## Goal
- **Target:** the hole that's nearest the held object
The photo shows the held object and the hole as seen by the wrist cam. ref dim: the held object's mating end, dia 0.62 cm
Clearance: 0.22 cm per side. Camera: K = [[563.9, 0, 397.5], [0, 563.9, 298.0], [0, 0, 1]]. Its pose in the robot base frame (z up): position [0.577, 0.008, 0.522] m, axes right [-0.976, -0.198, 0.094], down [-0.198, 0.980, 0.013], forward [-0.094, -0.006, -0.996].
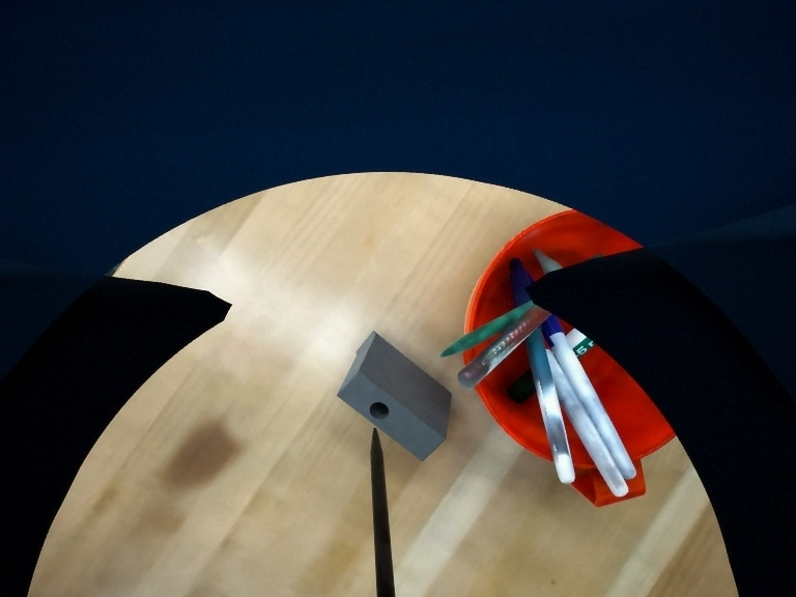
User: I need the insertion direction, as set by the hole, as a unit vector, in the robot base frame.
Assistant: [-0.17, -0.38, -0.91]

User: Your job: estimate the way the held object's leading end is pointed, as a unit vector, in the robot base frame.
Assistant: [0.05, -0.33, -0.94]

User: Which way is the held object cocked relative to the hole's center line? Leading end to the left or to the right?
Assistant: left

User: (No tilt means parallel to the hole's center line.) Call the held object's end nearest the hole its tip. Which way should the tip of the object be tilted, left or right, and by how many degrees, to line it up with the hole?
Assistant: Right, 13 degrees

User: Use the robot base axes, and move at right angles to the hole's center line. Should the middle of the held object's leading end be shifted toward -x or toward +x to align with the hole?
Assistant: +x

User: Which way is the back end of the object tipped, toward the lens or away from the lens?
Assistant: Toward the lens

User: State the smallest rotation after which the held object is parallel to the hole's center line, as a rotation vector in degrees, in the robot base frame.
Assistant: [-3, 12, -4]

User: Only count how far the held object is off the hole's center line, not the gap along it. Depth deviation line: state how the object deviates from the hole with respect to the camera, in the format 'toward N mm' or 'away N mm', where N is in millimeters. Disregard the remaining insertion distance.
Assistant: toward 3.4 mm

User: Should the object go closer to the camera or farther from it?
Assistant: Farther
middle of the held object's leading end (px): (374,428)
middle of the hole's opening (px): (379,410)
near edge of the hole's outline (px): (382,402)
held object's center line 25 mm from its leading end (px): (377,460)
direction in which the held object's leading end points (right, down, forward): [-0.08, -0.35, 0.93]
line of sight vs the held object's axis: 33°
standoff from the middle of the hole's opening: 21.3 mm
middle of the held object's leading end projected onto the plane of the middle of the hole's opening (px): (382,406)
